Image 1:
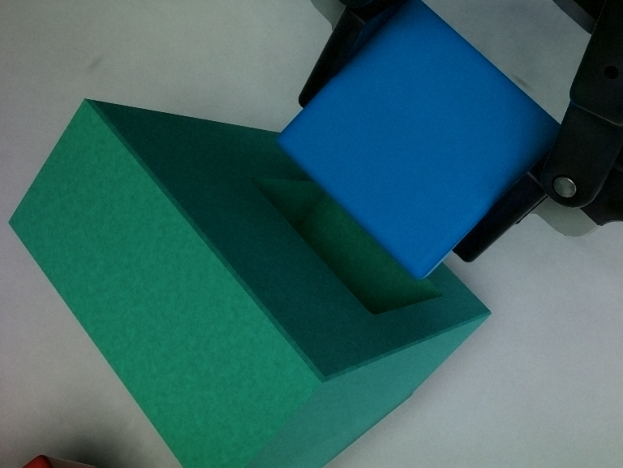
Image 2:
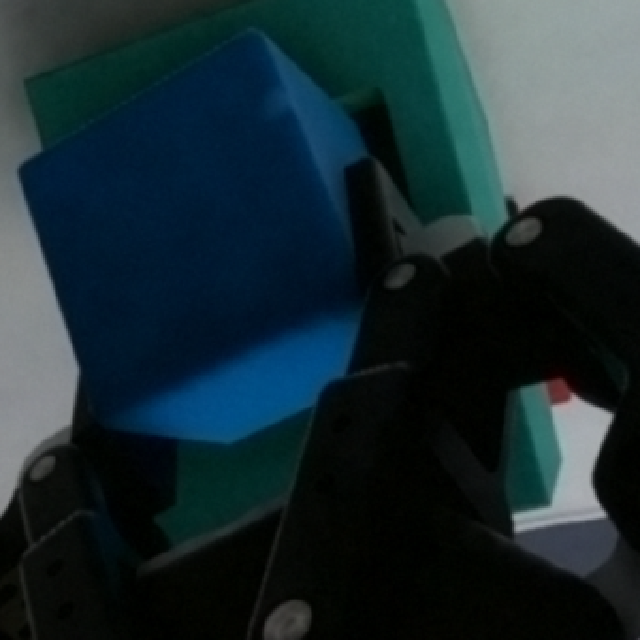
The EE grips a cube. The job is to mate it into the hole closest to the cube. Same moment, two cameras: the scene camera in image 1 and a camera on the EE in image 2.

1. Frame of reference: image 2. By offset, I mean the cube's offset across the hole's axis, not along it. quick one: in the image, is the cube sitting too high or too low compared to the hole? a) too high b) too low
b

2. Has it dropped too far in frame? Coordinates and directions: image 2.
Yes

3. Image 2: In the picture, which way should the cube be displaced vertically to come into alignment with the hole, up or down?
Up

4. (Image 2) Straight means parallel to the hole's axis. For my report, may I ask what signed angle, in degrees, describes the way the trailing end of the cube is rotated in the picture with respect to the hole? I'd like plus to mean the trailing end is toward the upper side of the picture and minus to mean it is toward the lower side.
+16°

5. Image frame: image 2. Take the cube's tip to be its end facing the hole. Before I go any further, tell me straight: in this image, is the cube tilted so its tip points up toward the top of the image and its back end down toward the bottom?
No

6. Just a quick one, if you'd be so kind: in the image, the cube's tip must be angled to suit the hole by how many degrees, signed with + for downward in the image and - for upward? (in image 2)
-16°

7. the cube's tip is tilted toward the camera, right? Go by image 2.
yes

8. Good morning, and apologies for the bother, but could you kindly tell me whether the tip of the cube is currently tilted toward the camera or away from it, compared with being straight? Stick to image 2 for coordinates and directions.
Toward

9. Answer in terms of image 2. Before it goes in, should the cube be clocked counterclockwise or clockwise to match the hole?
clockwise
